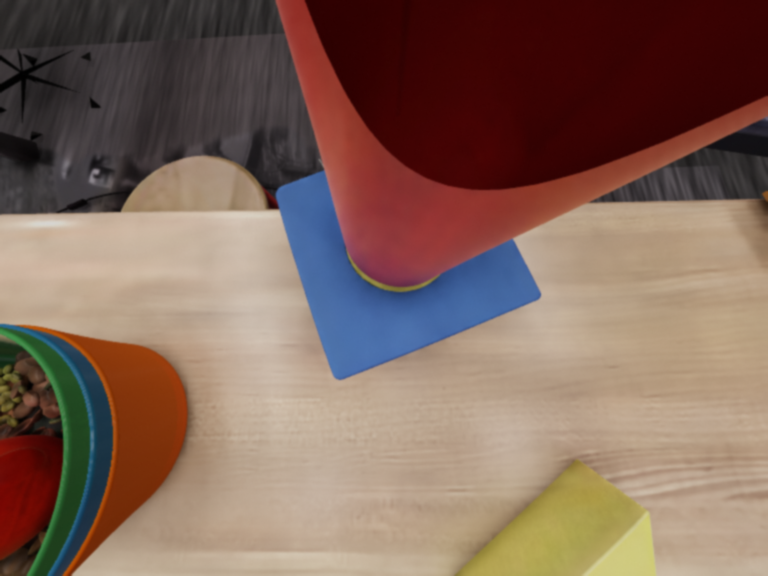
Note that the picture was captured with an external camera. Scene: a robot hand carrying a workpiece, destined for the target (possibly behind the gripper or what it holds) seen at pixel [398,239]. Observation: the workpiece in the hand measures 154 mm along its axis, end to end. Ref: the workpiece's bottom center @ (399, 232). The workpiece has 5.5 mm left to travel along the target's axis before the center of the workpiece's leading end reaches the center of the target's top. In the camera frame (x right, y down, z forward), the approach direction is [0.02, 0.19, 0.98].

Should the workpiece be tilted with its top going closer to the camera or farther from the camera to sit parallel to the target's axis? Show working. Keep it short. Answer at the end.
Bottom at (399, 232)
50 mm back along its center line: (462, 70)
If it were straight, that would be at (418, 50)
The difference has a component of 14.7 px closer to the camera
At about 6.67 px/mm, that's 14.7 / 6.67 = 2.2 mm
Its top leans asin(2.2 / 50) = 3° that way, so its bottom points farther from the camera
So: farther
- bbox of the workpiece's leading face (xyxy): [343, 181, 453, 287]
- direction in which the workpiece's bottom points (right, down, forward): [-0.08, 0.14, 0.99]
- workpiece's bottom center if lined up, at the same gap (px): (398, 233)
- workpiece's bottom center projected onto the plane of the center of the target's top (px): (398, 239)
